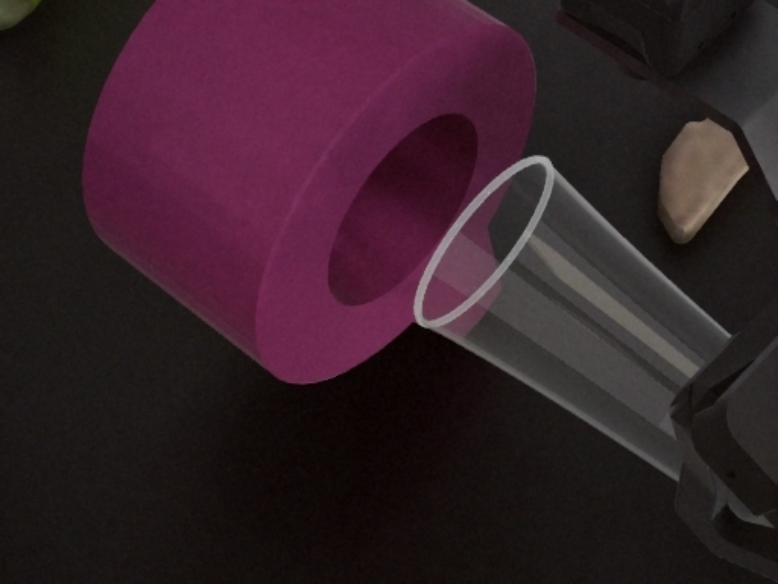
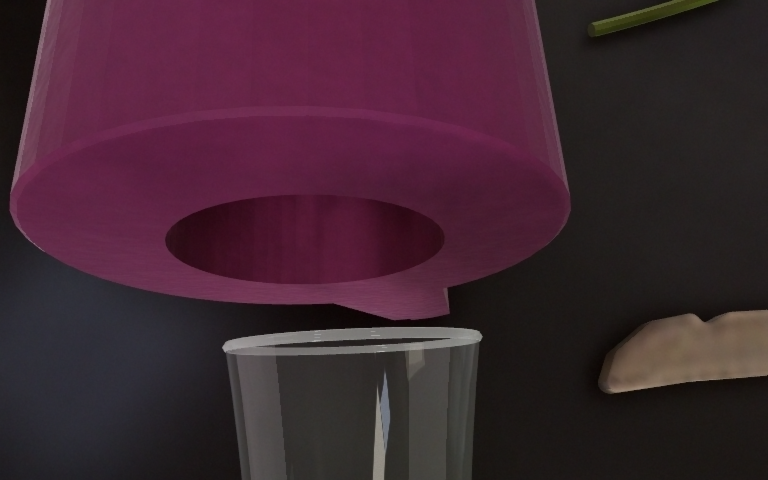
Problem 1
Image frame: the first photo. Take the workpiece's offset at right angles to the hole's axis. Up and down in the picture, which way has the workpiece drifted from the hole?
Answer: Up
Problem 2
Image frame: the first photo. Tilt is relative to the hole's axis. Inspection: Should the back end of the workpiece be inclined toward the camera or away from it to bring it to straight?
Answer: The back end should be inclined 4° toward the camera.
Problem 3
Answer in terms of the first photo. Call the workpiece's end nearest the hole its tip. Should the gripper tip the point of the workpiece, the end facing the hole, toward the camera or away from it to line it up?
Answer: Away from it
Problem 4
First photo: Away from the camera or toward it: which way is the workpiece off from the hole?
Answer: away
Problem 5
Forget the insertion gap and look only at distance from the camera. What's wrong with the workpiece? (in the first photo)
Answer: Too far from the camera.
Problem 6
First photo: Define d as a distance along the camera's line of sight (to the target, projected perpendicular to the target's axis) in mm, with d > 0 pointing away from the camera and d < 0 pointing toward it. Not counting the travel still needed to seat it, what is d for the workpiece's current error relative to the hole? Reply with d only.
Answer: 7.8
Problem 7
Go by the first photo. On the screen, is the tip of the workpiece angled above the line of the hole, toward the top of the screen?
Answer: Yes
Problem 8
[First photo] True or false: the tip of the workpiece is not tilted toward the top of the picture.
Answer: False
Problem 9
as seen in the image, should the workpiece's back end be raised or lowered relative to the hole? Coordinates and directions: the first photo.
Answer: it should be raised.
